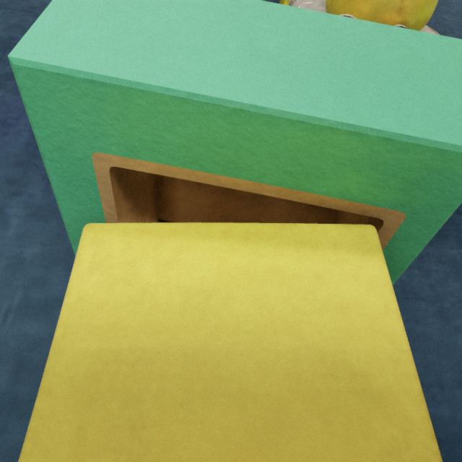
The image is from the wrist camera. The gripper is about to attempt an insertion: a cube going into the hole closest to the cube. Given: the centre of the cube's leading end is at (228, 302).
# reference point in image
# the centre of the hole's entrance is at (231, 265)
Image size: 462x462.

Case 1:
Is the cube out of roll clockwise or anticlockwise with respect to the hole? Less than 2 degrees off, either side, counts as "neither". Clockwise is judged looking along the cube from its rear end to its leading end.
anticlockwise

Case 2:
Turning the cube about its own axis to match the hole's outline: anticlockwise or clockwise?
clockwise

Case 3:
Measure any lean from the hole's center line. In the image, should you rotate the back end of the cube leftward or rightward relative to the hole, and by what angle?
Leftward, 9.2°

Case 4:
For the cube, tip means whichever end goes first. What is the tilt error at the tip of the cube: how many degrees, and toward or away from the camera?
7.3° away from the camera

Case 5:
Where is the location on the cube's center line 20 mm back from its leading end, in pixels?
(228, 366)

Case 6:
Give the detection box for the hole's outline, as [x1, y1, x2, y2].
[108, 163, 387, 332]

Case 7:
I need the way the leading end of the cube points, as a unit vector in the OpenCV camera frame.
[-0.01, -0.74, 0.67]

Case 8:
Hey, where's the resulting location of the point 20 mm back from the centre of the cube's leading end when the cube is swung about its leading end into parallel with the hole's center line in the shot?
(215, 368)

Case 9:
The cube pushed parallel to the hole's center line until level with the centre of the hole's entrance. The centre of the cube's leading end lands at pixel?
(235, 265)
